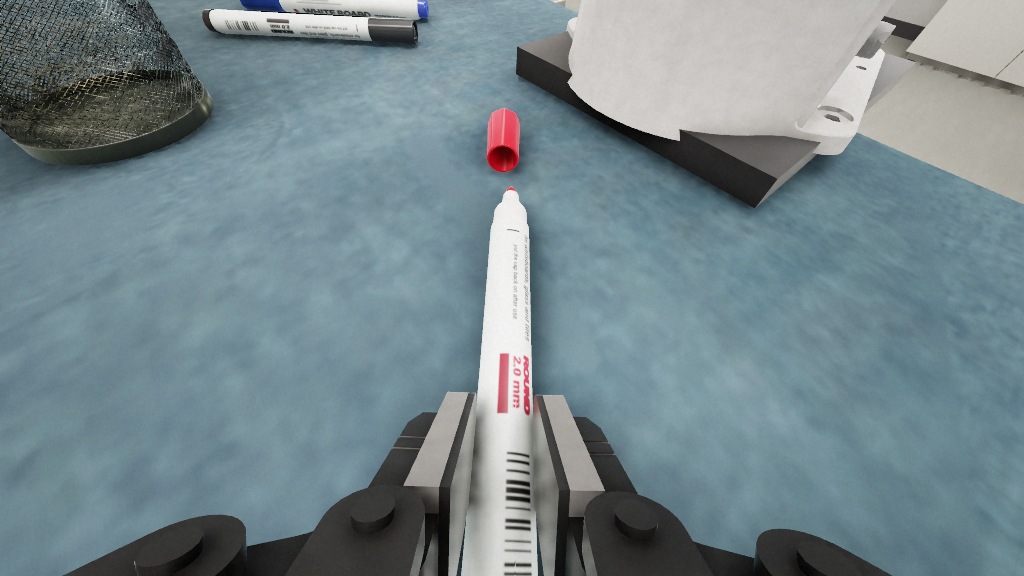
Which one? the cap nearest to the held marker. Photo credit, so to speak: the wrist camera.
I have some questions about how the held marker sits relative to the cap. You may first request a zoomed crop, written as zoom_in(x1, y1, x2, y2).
zoom_in(420, 80, 580, 240)
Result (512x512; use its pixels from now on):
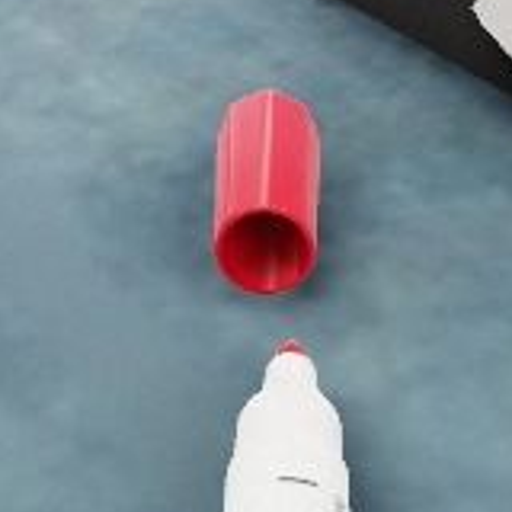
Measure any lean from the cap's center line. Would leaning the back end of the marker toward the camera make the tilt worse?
Yes
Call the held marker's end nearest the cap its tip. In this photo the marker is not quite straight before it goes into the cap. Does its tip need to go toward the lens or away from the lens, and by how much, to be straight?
Toward the lens, 2.0°
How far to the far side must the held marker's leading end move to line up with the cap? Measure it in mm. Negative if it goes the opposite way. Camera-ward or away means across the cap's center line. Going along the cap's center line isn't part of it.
4
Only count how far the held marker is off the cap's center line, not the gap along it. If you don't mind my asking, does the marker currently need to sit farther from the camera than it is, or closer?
farther
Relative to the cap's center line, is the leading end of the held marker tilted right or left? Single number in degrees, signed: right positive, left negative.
0.7
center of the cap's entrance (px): (264, 252)
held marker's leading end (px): (291, 345)
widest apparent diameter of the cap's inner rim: 89 px
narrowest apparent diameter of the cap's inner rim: 78 px
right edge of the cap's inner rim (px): (309, 254)
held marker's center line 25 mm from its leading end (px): (287, 473)
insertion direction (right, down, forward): [0.01, -0.81, 0.59]
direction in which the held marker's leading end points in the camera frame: [0.02, -0.79, 0.62]
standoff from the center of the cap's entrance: 26 mm
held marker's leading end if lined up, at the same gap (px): (260, 366)
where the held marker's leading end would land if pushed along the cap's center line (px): (292, 231)
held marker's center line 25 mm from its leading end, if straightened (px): (290, 478)
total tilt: 2.1°
